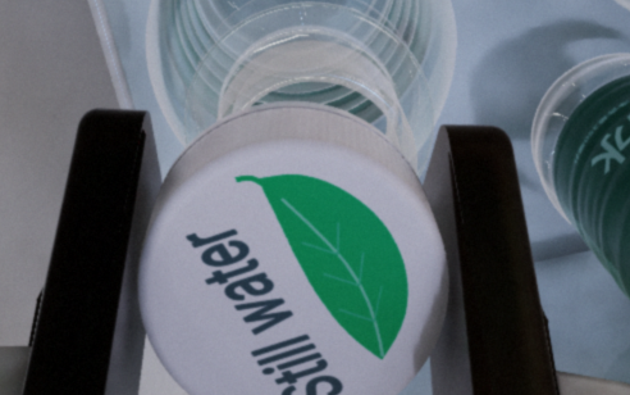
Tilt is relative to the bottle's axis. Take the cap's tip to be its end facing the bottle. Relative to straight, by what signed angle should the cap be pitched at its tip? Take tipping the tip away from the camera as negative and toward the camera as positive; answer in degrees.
+5°

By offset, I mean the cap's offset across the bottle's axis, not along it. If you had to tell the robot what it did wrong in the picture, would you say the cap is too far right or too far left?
I'd say it's too far left.

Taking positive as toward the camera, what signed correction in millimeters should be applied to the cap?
+7 mm
